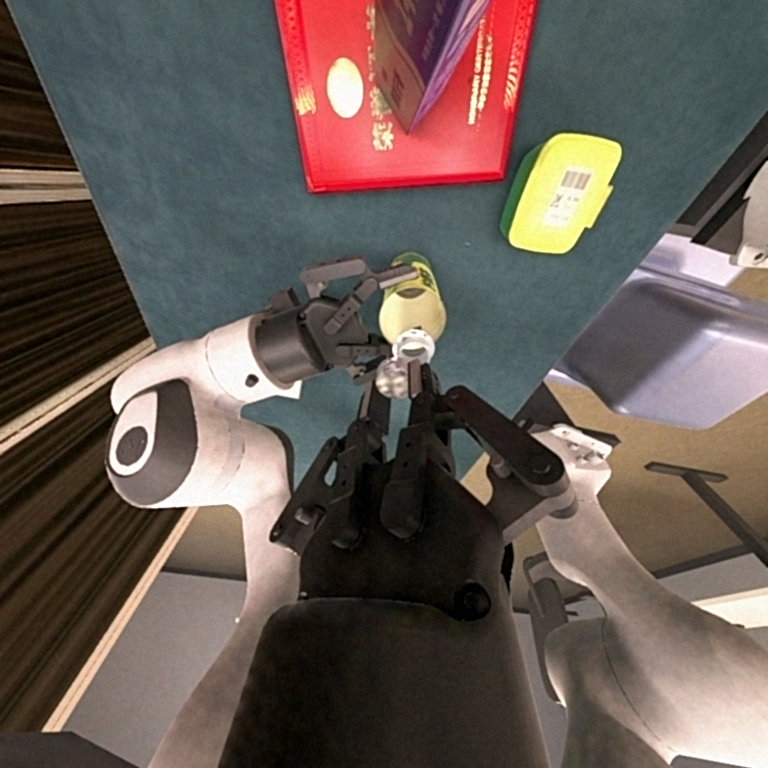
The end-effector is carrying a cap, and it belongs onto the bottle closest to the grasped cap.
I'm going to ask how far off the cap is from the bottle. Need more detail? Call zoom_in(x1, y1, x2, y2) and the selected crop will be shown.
zoom_in(340, 300, 470, 430)
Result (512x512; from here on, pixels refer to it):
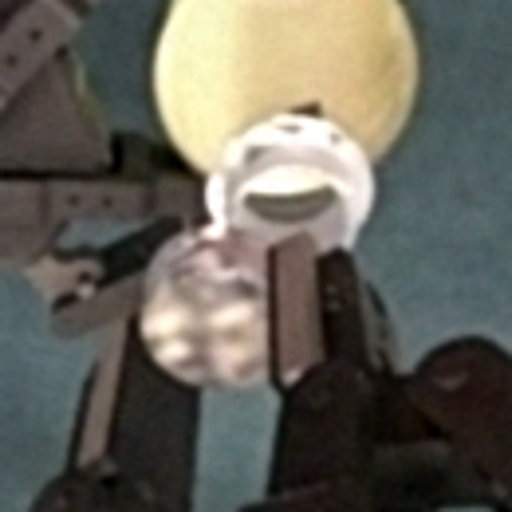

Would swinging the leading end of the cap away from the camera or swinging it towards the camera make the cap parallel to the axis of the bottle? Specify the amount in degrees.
Towards, 1 degree

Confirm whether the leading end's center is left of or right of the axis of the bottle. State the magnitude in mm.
Left, 12.8 mm

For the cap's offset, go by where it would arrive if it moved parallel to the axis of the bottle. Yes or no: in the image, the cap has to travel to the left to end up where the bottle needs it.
No

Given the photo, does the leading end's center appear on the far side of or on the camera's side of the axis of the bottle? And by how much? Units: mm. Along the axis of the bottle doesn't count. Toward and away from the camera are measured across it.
Far side, 4.4 mm

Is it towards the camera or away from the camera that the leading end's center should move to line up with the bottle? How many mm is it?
Towards, 4.4 mm
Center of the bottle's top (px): (291, 224)
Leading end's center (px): (223, 290)
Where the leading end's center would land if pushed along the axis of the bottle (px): (224, 246)
